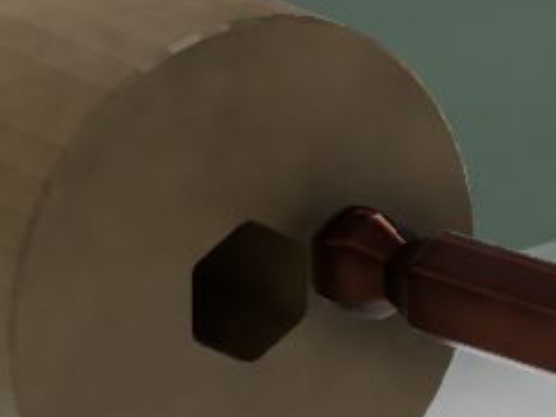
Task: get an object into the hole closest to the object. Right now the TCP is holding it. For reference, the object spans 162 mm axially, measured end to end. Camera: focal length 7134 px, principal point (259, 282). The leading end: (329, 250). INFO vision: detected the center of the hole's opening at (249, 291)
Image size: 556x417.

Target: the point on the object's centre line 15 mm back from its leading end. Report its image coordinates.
(466, 293)

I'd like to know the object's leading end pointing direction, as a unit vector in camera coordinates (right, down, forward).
[-0.67, -0.21, 0.71]

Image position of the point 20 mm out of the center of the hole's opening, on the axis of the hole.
(404, 360)

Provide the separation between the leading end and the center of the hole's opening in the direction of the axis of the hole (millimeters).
2.5

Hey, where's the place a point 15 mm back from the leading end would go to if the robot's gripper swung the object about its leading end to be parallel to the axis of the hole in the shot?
(446, 300)

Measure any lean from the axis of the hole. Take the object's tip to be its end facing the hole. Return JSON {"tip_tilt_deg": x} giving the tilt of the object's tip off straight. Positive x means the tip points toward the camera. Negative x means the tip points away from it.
{"tip_tilt_deg": 6.1}

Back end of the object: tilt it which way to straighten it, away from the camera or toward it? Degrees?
Toward the camera, 6.1°

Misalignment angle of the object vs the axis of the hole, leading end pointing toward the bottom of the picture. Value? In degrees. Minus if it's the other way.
4.1

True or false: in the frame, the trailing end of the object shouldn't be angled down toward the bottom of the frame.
False

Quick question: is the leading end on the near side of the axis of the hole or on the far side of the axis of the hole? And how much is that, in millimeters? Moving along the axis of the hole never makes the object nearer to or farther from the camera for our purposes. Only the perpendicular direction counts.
3.5 mm to the far side

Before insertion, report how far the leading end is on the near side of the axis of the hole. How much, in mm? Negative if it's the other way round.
-3.5

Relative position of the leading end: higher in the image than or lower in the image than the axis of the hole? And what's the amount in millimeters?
5.2 mm higher

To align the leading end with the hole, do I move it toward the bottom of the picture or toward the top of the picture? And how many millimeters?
5.2 mm down
